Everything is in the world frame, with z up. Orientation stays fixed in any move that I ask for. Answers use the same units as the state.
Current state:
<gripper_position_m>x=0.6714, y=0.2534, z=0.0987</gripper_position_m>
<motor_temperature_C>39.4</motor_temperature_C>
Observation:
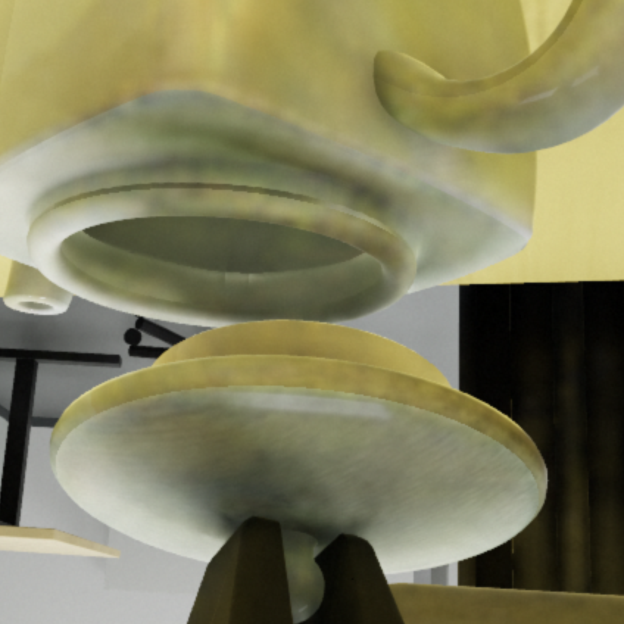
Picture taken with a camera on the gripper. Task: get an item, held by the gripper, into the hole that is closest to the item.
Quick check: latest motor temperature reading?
39.4 C

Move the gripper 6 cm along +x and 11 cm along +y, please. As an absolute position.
x=0.7314, y=0.3634, z=0.0987
